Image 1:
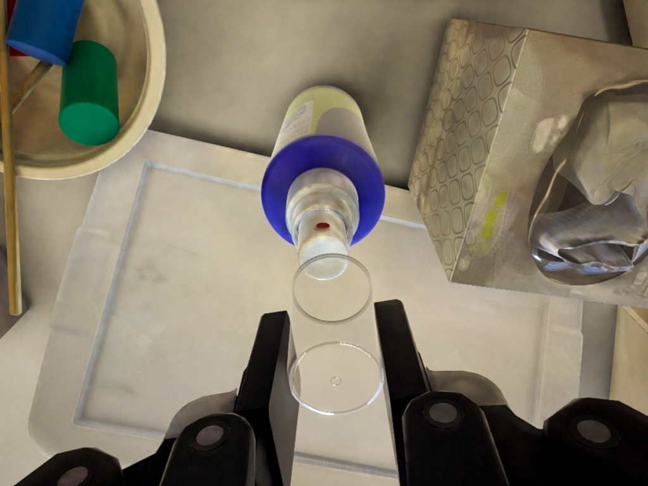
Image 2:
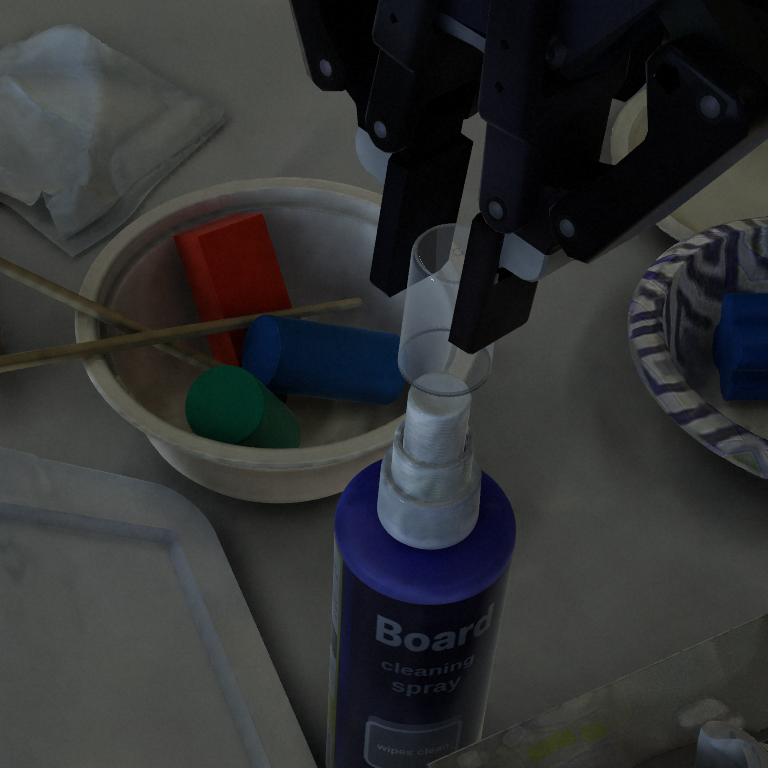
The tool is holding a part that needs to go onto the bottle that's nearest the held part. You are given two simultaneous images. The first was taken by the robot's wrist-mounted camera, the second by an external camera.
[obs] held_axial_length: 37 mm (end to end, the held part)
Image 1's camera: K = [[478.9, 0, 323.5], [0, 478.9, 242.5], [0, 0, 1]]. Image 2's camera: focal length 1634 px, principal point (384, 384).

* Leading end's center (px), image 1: (332, 289)
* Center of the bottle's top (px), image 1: (323, 258)
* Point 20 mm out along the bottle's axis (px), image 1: (323, 293)
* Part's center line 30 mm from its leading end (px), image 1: (335, 359)
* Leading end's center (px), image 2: (444, 362)
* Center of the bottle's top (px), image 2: (440, 393)
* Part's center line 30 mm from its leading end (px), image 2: (455, 273)
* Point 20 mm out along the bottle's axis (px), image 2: (446, 338)
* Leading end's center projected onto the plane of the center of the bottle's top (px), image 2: (440, 402)
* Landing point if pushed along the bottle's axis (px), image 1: (331, 264)
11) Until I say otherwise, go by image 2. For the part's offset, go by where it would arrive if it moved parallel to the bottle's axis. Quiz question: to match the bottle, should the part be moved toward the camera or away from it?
Away from it
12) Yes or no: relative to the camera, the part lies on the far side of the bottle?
No
